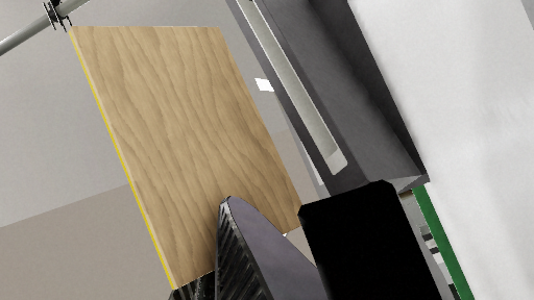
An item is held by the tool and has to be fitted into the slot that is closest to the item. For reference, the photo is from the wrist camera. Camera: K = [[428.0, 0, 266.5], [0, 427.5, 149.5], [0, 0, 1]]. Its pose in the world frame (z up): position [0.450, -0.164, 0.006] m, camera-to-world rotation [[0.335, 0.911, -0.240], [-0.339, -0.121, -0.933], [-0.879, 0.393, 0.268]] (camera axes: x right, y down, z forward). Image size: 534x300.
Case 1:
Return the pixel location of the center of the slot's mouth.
[280, 63]
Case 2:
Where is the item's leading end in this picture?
[260, 121]
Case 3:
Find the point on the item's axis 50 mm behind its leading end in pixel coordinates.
[119, 152]
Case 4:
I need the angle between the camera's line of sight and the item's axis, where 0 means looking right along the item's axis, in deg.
46°
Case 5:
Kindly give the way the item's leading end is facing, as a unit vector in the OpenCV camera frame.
[0.69, -0.20, 0.70]
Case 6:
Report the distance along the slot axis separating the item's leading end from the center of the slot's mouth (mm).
8.5 mm
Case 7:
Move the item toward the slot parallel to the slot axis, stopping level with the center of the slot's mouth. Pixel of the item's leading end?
[278, 122]
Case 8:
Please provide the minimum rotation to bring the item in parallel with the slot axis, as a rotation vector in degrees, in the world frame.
[-2, -5, 9]
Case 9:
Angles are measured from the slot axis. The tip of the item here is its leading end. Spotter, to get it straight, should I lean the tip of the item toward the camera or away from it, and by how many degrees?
Toward the camera, 4°
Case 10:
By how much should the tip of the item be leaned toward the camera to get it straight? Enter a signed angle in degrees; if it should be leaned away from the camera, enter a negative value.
4°
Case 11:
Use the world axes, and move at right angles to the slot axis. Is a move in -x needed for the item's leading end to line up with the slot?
yes
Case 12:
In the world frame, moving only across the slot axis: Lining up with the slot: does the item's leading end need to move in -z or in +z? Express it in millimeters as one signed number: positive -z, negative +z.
8.7
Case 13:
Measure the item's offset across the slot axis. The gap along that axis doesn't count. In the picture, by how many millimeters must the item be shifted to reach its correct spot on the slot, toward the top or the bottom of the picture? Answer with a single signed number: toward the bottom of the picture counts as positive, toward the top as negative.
-19.8 mm
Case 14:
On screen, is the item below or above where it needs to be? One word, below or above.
below
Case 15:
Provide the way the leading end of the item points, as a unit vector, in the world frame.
[-0.12, -0.86, -0.50]
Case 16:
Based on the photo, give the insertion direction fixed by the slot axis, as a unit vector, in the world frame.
[0.06, -0.88, -0.47]
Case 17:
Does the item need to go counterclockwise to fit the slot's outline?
Yes
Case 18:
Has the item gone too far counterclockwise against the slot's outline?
No
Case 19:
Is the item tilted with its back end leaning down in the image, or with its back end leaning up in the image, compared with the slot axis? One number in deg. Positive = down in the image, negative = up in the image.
10
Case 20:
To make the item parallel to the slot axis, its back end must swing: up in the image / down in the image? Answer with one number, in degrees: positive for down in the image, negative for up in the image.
-10
